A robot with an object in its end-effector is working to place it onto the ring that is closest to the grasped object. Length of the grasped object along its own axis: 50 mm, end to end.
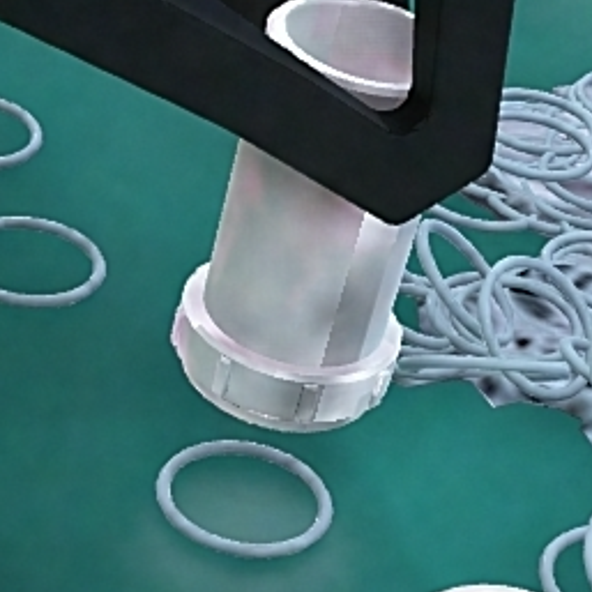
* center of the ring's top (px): [245, 493]
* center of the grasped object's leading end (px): [276, 375]
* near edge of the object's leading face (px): [264, 431]
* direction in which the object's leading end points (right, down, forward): [-0.19, 0.75, 0.64]
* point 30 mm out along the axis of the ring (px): [283, 308]
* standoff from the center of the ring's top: 12.0 mm
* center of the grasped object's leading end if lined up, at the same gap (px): [260, 422]
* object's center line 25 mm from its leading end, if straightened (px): [309, 216]
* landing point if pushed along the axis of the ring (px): [261, 445]

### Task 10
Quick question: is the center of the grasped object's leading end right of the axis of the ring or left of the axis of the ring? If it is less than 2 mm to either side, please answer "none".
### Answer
none

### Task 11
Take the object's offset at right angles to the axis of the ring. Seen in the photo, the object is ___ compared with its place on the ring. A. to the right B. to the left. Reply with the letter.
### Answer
A

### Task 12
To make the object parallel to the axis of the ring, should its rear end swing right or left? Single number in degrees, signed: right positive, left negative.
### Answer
-3.0

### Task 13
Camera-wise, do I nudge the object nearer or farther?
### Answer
nearer
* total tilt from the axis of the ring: 3.0°
